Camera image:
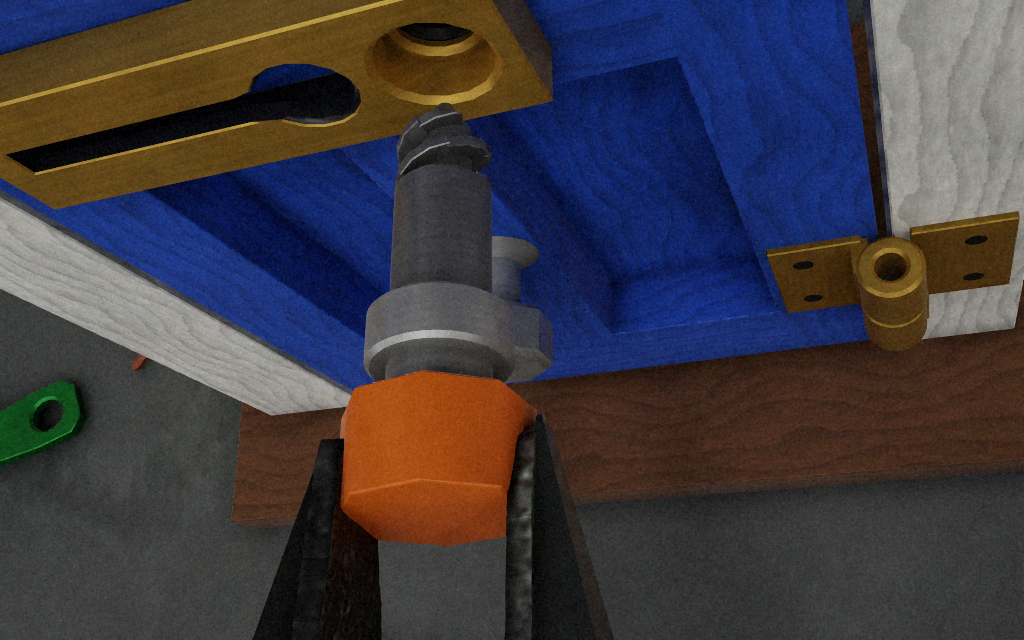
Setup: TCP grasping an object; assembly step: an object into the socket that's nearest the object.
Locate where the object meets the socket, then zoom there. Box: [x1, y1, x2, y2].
[190, 0, 700, 510]
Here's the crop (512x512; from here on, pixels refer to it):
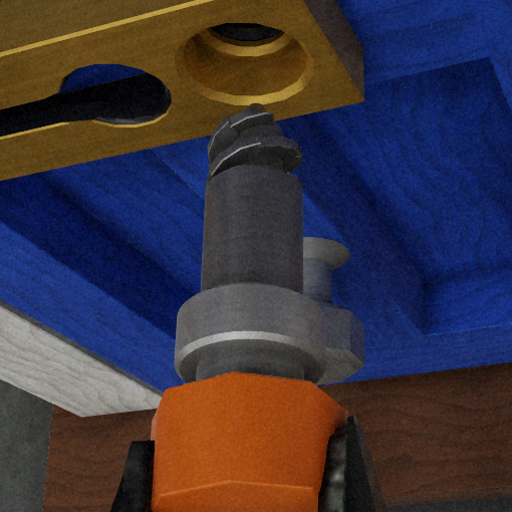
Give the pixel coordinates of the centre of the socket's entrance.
x=244, y=64
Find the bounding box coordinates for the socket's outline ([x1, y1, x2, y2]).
[181, 25, 306, 99]
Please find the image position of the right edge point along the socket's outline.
x=307, y=67
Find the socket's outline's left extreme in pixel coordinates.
x=180, y=61
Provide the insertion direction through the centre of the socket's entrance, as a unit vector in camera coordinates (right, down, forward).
[0.00, -0.93, 0.37]
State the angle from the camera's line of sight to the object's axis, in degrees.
49°
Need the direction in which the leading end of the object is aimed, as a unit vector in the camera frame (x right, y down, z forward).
[-0.01, -0.87, 0.48]
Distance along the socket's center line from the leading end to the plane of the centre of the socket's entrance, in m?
0.013 m
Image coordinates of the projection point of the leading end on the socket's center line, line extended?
x=242, y=145
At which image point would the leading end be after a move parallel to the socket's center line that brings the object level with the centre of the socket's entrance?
x=258, y=23
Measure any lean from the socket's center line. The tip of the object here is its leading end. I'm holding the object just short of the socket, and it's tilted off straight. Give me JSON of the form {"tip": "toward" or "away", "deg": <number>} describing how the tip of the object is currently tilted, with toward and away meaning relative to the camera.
{"tip": "away", "deg": 7}
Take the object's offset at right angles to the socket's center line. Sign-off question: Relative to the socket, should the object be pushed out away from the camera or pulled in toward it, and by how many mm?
Out away from the camera, 9 mm
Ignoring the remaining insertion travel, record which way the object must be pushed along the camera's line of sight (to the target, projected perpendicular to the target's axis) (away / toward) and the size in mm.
Away, 9 mm
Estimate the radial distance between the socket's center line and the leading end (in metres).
0.010 m
